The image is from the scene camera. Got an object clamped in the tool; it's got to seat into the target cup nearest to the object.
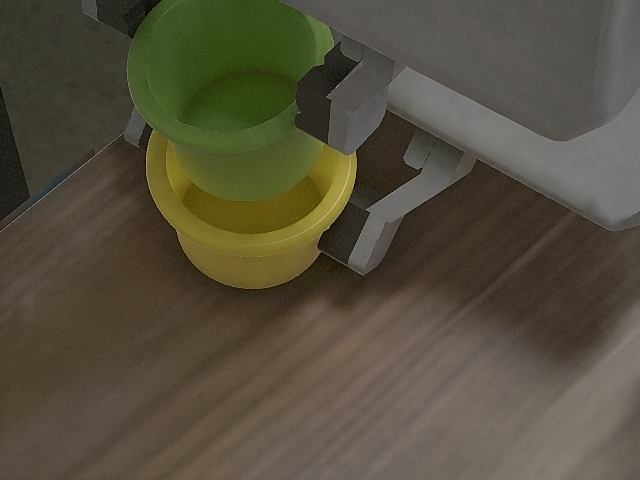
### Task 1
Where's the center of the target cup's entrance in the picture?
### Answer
x=251, y=157
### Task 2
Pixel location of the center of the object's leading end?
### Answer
x=250, y=135
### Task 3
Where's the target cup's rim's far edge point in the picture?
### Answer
x=248, y=84
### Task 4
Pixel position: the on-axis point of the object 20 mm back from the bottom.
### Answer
x=239, y=94
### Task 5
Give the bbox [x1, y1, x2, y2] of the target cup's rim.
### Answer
[166, 84, 336, 233]
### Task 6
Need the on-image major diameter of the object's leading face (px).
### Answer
153
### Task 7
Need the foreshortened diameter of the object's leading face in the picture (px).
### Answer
130
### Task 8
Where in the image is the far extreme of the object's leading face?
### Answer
x=248, y=71
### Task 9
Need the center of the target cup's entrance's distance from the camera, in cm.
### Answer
46.4 cm
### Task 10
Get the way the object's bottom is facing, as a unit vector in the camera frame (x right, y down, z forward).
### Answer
[0.10, 0.46, 0.88]
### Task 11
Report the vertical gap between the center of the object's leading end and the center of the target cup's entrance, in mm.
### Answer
4.4
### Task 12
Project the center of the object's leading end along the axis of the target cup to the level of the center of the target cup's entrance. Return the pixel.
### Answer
x=250, y=143
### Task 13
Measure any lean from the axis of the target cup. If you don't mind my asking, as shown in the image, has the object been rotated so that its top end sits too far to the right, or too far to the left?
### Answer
Its top end sits 7° too far to the left.
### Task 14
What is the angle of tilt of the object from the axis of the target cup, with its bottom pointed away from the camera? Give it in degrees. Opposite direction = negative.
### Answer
-1
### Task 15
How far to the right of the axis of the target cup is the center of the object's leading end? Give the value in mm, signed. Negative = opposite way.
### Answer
-0.1
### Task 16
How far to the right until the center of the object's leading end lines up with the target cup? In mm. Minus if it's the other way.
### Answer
0.1
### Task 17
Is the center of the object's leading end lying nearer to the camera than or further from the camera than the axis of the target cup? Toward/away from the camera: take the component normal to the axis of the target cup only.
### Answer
Further
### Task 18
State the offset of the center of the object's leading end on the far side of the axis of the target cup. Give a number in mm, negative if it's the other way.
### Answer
4.0
